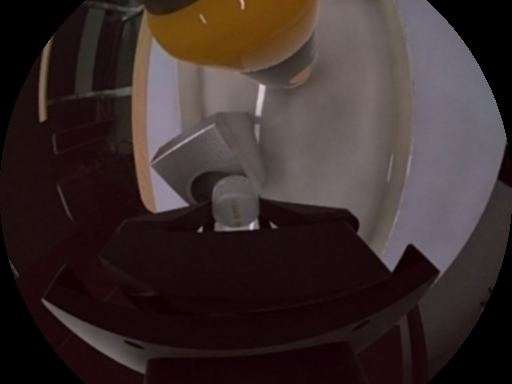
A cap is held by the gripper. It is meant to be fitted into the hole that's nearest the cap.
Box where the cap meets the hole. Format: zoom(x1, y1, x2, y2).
zoom(140, 120, 290, 270)
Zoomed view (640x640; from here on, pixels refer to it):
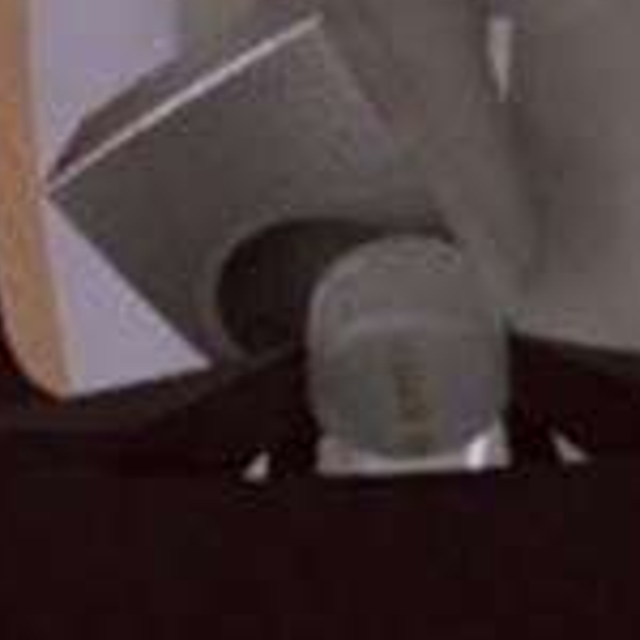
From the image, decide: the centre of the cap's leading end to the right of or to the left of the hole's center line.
Right
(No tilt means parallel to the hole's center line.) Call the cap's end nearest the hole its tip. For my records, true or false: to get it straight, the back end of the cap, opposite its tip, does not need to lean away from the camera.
False
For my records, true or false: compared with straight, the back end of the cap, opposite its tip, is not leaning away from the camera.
True
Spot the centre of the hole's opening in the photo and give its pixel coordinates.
(322,305)
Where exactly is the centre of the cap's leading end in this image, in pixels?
(405,315)
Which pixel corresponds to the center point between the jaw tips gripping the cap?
(407,373)
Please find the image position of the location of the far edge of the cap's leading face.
(403,384)
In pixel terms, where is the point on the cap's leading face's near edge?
(408,235)
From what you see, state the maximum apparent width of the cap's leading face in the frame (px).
190 px
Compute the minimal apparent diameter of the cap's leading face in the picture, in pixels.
148 px
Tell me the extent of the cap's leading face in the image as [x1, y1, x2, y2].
[310, 235, 500, 383]
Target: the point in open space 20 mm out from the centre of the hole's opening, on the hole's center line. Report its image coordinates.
(319,396)
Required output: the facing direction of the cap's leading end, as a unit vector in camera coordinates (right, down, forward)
[-0.12, -0.62, 0.78]
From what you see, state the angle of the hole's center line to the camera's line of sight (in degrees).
42 degrees
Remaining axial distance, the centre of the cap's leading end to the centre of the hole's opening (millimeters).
3.4 mm
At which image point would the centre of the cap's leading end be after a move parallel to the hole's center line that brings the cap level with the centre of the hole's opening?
(404,301)
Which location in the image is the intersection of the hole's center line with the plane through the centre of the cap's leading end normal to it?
(321,319)
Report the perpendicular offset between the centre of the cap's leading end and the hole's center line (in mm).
13.8 mm
